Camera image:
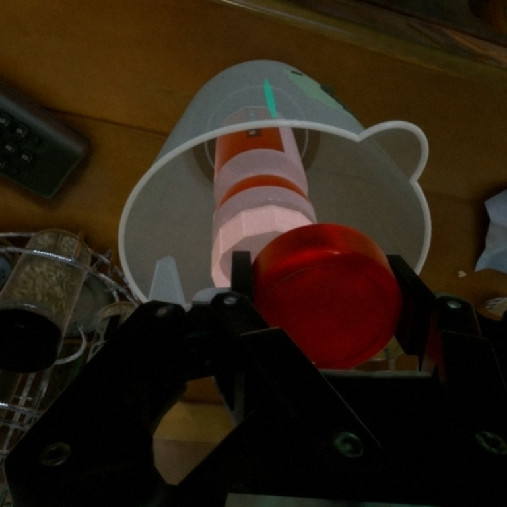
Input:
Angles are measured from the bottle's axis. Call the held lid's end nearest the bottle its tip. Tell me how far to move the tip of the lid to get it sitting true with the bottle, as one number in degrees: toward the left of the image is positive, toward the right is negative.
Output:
2°
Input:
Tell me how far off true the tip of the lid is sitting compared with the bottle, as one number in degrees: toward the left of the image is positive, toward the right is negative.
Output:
-2°
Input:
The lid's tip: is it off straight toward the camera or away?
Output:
Away, by 10°.
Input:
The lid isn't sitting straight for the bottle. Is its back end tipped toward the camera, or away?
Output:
Toward
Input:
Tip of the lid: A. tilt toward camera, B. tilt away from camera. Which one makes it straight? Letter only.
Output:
A
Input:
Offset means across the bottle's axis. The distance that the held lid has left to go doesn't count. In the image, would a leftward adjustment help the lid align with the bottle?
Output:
Yes
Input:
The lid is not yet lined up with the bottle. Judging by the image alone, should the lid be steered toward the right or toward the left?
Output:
Toward the left
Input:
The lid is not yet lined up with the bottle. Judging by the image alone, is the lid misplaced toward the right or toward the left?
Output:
Toward the right
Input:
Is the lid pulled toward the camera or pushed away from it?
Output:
pulled
